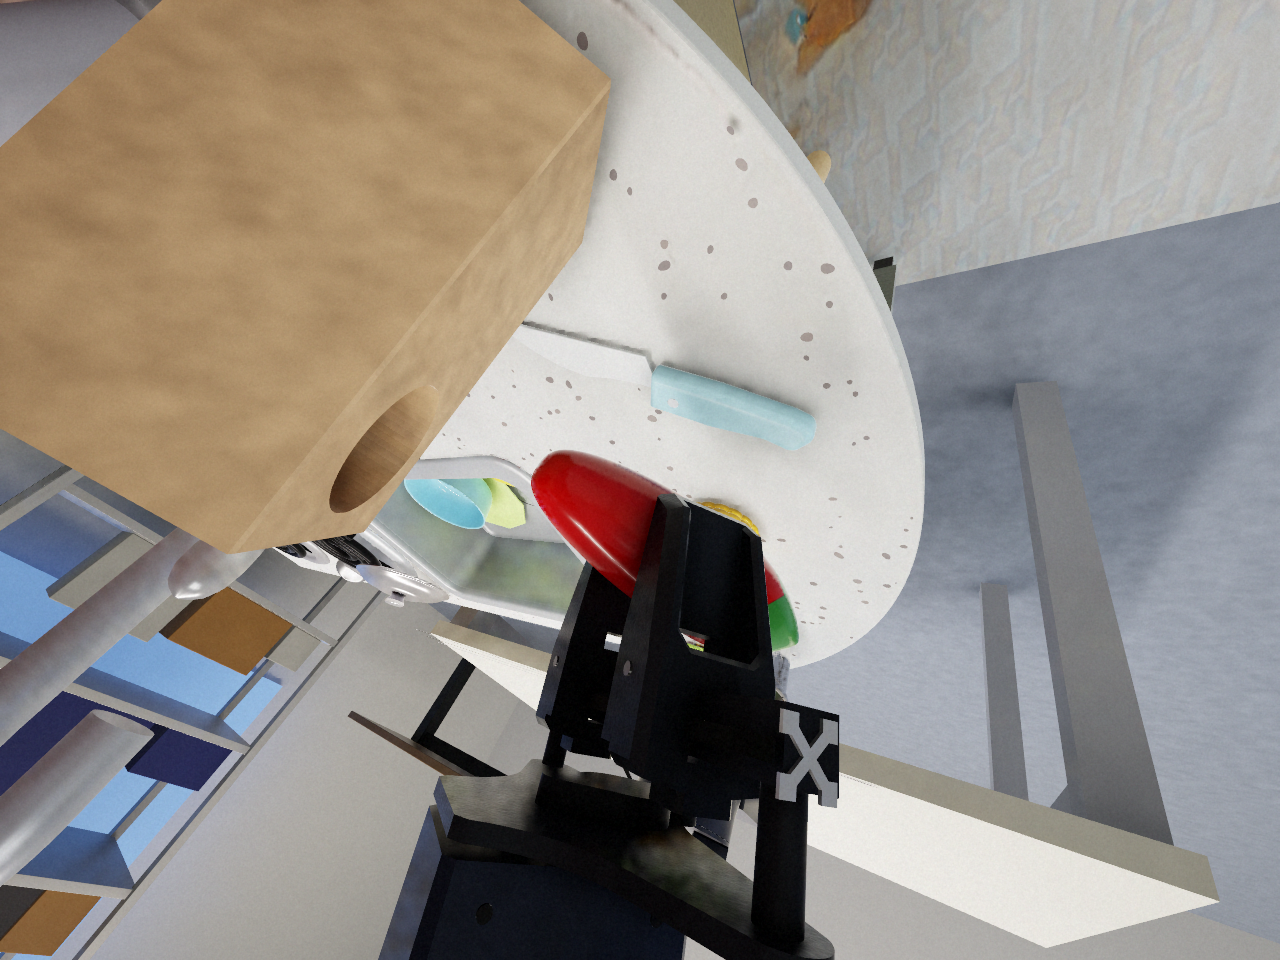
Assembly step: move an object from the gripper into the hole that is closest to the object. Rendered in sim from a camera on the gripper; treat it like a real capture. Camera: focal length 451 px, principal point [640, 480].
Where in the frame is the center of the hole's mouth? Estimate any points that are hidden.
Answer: [389, 449]

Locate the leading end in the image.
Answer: [538, 464]

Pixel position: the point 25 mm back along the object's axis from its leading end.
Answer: [622, 521]

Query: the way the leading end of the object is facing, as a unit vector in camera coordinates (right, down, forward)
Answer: [-0.78, -0.57, -0.27]

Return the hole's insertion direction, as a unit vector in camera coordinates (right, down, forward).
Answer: [-0.81, -0.56, -0.16]

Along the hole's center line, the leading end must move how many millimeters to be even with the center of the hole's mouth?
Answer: 25 mm

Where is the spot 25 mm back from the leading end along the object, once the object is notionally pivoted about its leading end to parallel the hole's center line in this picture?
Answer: [625, 521]

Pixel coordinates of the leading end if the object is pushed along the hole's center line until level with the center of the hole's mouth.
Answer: [444, 401]

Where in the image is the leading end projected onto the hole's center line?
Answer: [498, 517]

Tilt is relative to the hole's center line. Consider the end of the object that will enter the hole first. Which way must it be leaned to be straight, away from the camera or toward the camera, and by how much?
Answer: Away from the camera, 6.5°

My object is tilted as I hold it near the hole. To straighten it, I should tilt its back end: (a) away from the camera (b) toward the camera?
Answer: b

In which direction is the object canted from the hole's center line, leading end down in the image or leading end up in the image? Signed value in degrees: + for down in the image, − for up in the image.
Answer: -0.7

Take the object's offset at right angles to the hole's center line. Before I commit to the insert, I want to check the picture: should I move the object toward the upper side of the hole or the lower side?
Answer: Move it toward the lower side in the picture.

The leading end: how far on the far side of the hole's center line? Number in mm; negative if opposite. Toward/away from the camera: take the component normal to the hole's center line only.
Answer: 10

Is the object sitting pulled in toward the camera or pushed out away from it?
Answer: Pushed out away from the camera, 10 mm.
